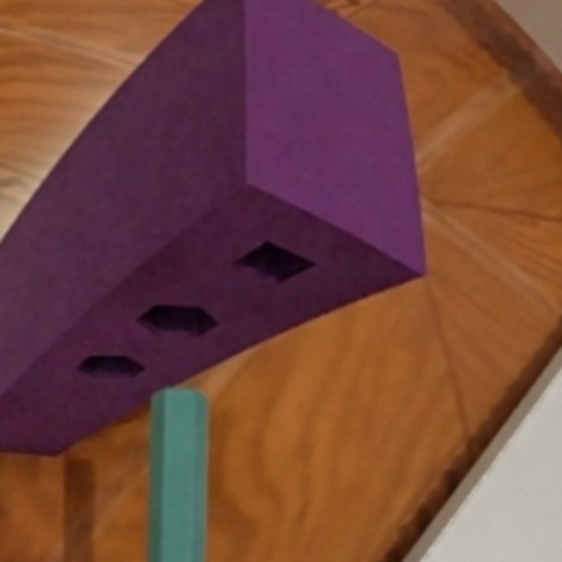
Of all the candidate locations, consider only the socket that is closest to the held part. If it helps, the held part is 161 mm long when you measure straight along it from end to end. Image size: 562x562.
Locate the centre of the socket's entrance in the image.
(177, 321)
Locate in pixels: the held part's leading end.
(180, 395)
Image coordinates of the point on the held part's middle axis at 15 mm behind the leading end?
(177, 484)
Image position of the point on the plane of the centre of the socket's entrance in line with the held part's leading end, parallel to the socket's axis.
(183, 316)
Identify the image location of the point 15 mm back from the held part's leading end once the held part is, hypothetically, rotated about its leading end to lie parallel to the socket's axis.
(176, 483)
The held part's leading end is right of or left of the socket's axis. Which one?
Right
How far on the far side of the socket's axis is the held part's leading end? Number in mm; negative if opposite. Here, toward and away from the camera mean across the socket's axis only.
-2.1
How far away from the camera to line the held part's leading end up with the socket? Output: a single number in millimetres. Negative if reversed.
+2.1
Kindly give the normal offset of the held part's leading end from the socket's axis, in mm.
2.3
